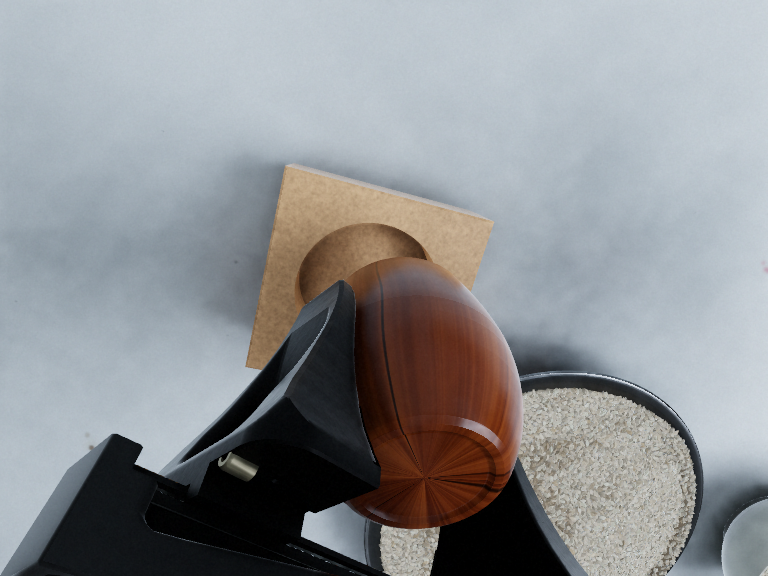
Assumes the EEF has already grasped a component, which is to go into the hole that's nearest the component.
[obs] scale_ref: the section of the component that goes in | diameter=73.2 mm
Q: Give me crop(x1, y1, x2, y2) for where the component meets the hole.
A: crop(230, 136, 670, 576)
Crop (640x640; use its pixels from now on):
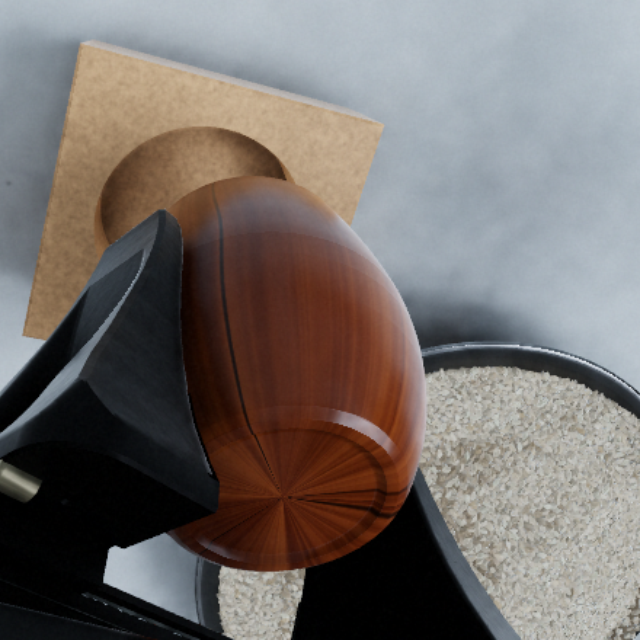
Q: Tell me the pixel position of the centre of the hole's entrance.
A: [201, 231]
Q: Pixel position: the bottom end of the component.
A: [246, 267]
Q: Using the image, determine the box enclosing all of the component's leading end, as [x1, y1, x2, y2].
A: [142, 173, 349, 347]
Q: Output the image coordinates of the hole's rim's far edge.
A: [227, 323]
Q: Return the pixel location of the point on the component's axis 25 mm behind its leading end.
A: [254, 318]
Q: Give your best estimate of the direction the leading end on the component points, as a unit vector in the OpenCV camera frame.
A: [-0.06, -0.50, 0.87]
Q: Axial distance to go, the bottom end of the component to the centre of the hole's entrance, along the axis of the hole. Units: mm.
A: 32.5 mm
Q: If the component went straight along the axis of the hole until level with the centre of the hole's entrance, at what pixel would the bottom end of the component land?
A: [234, 234]
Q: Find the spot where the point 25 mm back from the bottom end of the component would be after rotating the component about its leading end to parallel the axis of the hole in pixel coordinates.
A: [258, 301]
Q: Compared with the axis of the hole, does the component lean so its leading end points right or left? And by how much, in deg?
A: Right, 5.2 degrees
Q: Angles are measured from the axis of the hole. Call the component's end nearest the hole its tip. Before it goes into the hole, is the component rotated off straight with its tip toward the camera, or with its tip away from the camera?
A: It's rotated with its tip toward the camera.
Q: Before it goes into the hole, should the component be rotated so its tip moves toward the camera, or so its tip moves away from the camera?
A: It should be rotated so its tip moves away from the camera.
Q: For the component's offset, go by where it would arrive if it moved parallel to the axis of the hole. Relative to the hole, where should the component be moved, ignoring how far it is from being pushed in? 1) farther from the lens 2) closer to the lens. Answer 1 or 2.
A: 2
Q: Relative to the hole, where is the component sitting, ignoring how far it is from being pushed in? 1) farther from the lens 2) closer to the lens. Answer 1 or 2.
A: 1
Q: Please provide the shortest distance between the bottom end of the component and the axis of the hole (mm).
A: 12.1 mm
